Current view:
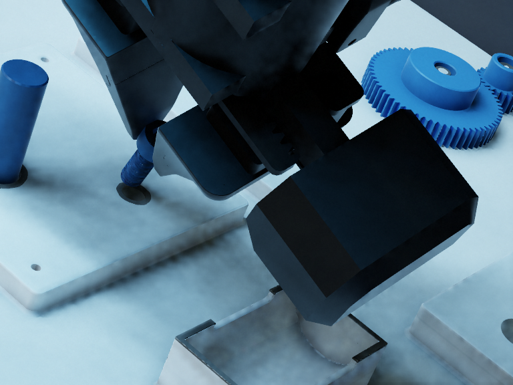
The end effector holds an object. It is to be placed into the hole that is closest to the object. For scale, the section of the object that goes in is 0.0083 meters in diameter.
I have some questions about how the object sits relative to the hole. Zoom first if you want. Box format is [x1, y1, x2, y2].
[80, 90, 200, 210]
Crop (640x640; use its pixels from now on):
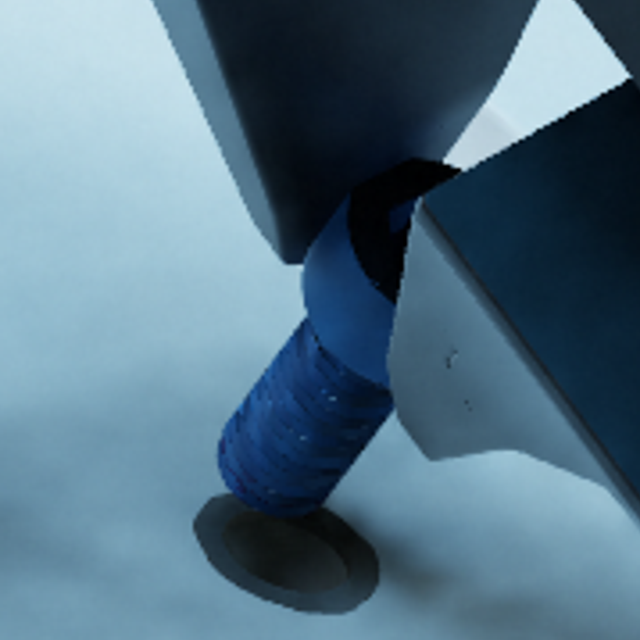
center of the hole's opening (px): (287, 550)
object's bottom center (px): (274, 464)
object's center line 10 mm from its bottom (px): (331, 387)
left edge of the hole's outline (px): (223, 527)
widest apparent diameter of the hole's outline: 134 px
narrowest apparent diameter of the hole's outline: 74 px
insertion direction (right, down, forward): [-0.32, 0.78, 0.53]
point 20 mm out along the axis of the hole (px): (375, 308)
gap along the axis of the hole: 3.3 mm
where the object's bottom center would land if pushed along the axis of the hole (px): (259, 503)
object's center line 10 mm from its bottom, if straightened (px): (317, 343)
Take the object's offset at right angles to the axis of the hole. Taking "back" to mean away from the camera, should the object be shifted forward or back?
forward
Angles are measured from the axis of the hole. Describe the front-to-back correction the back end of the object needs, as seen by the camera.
Leaning away from the camera
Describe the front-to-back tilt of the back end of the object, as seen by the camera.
Leaning toward the camera
